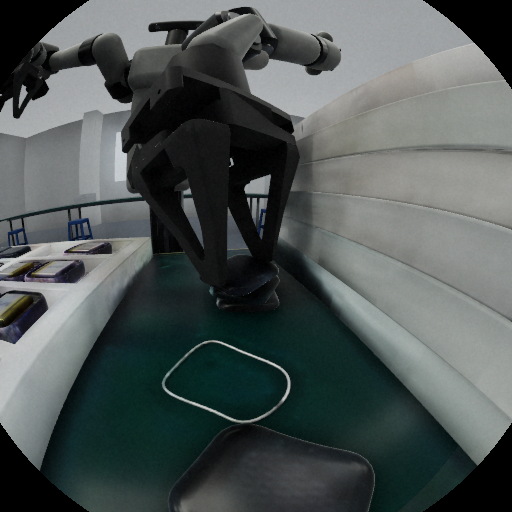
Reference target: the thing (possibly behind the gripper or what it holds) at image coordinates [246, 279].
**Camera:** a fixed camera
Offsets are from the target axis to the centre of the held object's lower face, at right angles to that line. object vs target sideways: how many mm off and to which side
4.4 mm, left
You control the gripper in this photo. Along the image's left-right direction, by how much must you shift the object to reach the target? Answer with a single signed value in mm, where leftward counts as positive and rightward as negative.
-4.4 mm
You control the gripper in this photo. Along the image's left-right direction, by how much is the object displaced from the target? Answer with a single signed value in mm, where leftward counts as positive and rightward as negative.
+4.4 mm
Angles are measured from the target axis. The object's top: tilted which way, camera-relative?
Toward the camera.
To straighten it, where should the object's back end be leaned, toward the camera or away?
It should be leaned away from the camera.
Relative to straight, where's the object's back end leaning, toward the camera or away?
It's leaning toward the camera.
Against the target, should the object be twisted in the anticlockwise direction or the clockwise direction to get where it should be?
anticlockwise
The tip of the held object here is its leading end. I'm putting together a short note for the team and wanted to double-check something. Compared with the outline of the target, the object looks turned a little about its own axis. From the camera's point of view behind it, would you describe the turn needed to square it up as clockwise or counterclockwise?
Counterclockwise
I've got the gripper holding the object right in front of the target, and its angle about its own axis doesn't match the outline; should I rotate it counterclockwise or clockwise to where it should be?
Rotate it 15° counterclockwise.
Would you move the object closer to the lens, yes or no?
No
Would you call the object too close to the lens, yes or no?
Yes
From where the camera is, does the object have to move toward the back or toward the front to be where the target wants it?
back
